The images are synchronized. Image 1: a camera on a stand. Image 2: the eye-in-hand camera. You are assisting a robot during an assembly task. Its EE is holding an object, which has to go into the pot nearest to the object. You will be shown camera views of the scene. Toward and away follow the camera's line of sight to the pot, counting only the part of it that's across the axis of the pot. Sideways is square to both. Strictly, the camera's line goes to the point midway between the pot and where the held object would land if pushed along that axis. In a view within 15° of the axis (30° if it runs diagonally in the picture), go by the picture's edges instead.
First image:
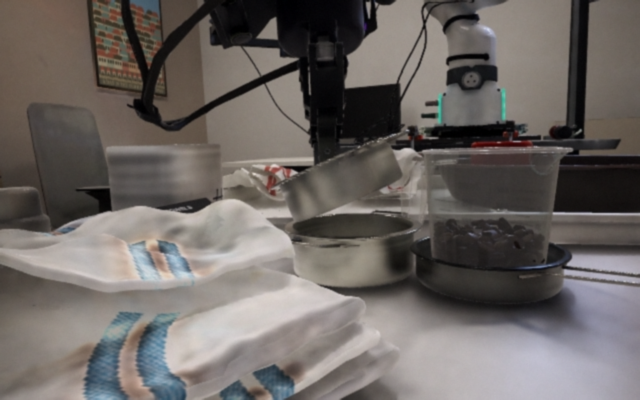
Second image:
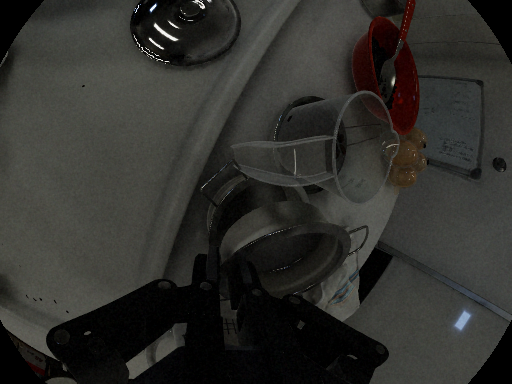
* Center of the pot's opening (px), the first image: [352, 223]
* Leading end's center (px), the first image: [348, 199]
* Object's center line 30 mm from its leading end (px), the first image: [332, 161]
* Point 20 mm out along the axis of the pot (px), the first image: [351, 196]
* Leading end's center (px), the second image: [275, 242]
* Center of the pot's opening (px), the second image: [266, 230]
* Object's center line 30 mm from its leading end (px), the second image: [287, 274]
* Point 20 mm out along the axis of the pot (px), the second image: [278, 241]
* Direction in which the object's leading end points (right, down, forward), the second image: [-0.22, -0.58, 0.78]
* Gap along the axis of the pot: 17 mm
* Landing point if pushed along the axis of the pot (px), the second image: [264, 232]
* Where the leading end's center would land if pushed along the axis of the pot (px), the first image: [349, 223]

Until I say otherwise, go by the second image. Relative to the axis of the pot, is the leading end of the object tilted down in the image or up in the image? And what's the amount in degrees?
Up, 21°

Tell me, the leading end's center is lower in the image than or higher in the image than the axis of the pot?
Lower

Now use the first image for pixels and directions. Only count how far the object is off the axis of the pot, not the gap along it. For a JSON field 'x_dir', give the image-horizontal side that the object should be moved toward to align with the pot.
right

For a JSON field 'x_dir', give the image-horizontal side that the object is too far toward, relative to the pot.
left
